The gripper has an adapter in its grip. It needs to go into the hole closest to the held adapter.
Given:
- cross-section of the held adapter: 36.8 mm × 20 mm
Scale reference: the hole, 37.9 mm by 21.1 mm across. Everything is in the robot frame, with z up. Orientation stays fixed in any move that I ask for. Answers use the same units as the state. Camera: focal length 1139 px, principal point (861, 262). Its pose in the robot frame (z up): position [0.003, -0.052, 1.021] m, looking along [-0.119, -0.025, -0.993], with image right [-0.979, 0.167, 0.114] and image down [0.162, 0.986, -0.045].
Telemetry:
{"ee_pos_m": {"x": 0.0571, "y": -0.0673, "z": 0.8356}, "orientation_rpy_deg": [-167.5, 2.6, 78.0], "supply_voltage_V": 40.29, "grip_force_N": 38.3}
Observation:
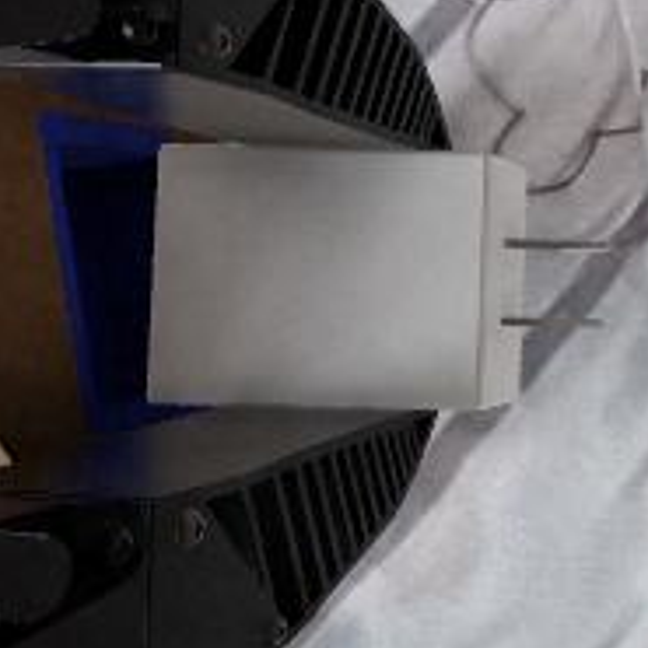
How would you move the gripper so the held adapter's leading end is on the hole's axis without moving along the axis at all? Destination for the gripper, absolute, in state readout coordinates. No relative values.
{"x": 0.0572, "y": -0.0691, "z": 0.8359}

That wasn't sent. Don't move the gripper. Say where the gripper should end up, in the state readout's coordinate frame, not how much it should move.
{"x": 0.0571, "y": -0.0673, "z": 0.8356}
